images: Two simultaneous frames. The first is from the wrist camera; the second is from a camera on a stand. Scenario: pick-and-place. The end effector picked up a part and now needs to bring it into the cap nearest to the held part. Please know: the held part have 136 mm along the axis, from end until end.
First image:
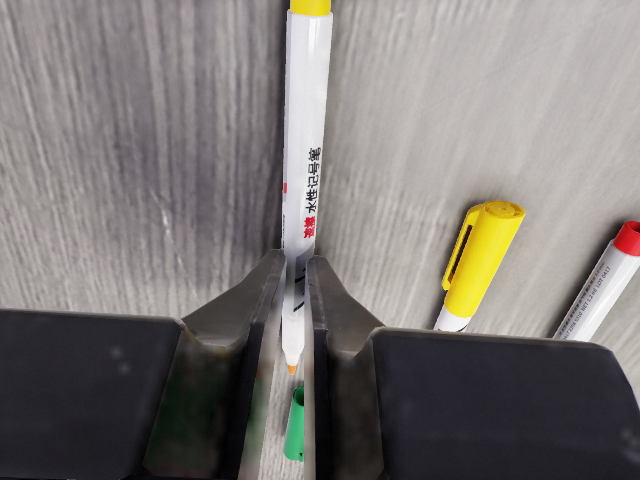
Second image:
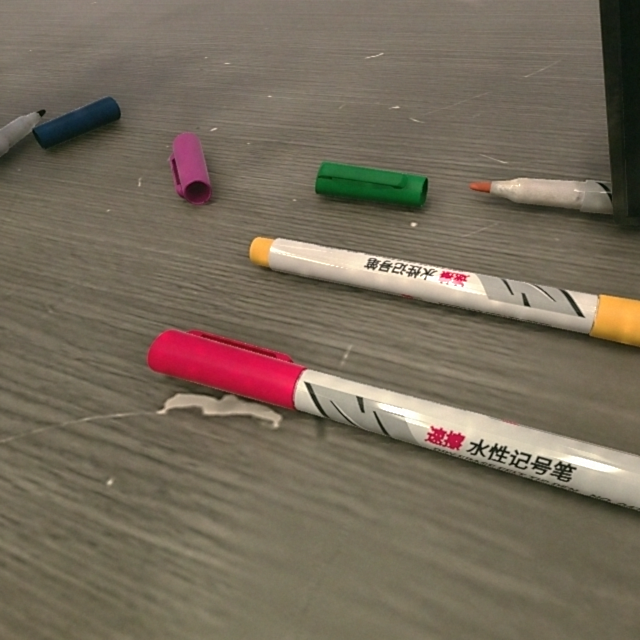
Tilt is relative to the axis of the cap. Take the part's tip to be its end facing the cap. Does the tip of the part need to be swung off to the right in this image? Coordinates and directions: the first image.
No.
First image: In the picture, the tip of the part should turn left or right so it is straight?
left
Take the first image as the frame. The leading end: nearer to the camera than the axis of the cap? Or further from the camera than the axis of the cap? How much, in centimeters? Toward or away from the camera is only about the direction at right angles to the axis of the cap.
nearer, 0.1 cm
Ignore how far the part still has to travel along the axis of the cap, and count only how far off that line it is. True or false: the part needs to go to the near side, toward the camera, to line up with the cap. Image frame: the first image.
False
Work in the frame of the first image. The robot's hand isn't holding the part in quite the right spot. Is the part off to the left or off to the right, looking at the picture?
It's off to the left.
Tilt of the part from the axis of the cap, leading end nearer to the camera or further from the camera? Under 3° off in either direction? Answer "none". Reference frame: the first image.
none
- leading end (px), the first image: (291, 373)
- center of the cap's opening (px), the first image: (306, 396)
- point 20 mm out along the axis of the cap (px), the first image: (312, 364)
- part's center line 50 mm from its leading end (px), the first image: (296, 276)
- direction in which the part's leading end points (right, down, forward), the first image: [-0.07, 0.80, 0.60]
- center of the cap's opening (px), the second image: (424, 192)
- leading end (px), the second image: (469, 186)
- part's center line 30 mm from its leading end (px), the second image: (562, 193)
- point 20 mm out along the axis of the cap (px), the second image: (482, 200)
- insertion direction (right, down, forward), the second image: [-0.91, -0.22, 0.35]
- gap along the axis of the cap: 1.4 cm
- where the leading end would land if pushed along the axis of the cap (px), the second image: (430, 181)
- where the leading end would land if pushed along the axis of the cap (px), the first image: (288, 395)
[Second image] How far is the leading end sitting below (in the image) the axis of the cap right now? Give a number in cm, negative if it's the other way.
-0.4
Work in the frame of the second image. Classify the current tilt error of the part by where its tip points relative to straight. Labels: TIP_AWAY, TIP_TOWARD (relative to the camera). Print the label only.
TIP_TOWARD
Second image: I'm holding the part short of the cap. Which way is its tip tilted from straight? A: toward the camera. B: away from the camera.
A
